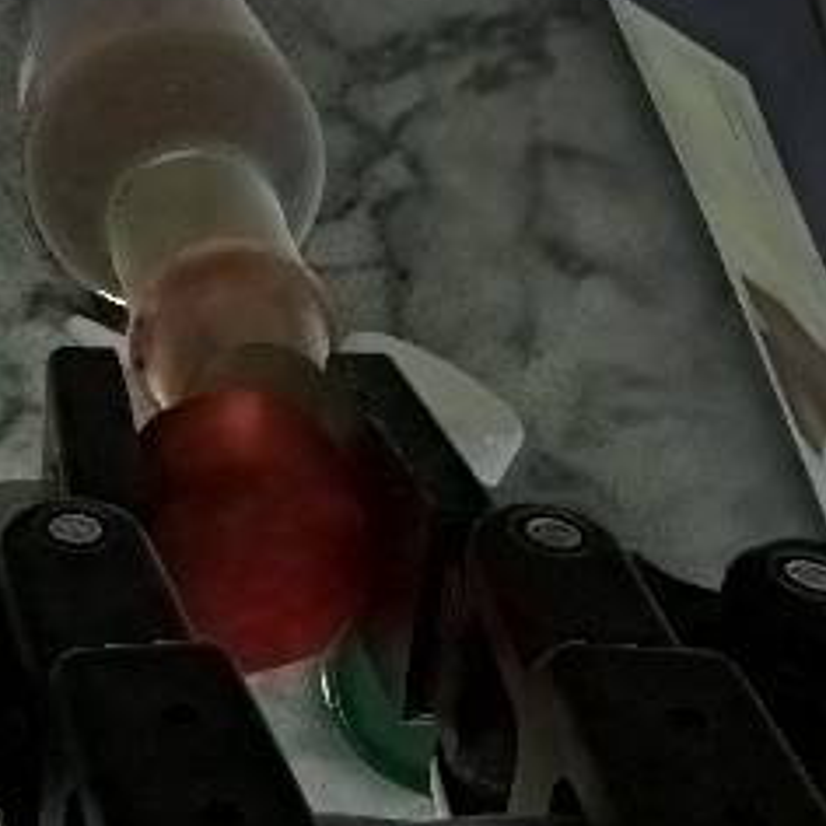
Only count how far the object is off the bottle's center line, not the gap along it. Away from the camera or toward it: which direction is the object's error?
Toward the camera.

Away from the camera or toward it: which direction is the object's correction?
Away from the camera.

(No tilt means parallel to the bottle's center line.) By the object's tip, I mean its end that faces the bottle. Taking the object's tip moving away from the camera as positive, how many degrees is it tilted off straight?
-4.0°

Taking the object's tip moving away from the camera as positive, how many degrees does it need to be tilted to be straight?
4.0°

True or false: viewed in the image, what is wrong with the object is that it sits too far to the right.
False

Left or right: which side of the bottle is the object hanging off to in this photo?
left
